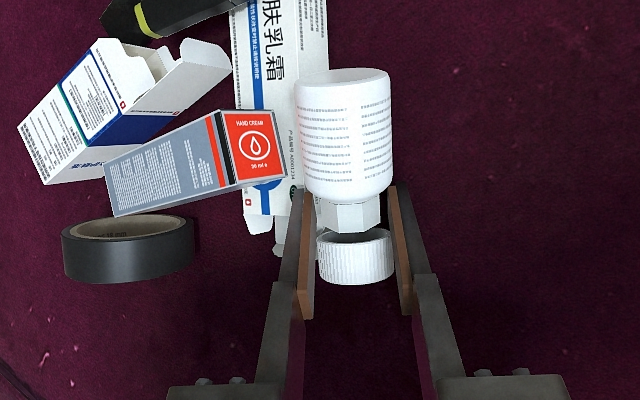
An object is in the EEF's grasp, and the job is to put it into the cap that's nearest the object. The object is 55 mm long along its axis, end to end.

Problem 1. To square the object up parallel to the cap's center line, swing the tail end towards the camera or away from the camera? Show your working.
If it were straight, the object would be seen about 79° from end-on
It's seen about 62° from end-on
Its tail end leans 79 - 62 = 17° towards the camera, so its leading end points away from the camera
Answer: away

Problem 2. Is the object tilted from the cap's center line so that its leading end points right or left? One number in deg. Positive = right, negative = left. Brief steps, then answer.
Leading end at (351, 218)
50 mm back along its center line: (341, 91)
If it were straight, that would be at (341, 89)
The difference has a component of 0.4 px right
At about 2.76 px/mm, that's 0.4 / 2.76 = 0.1 mm
Its tail end leans asin(0.1 / 50) = 0° that way
Answer: 0

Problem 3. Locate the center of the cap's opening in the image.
(354, 234)

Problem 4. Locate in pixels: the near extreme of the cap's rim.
(354, 242)

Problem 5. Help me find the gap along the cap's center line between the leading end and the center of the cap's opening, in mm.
5.7 mm

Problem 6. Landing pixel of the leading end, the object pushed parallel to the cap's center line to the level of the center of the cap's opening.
(352, 232)

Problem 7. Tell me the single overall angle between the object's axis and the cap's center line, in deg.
17°
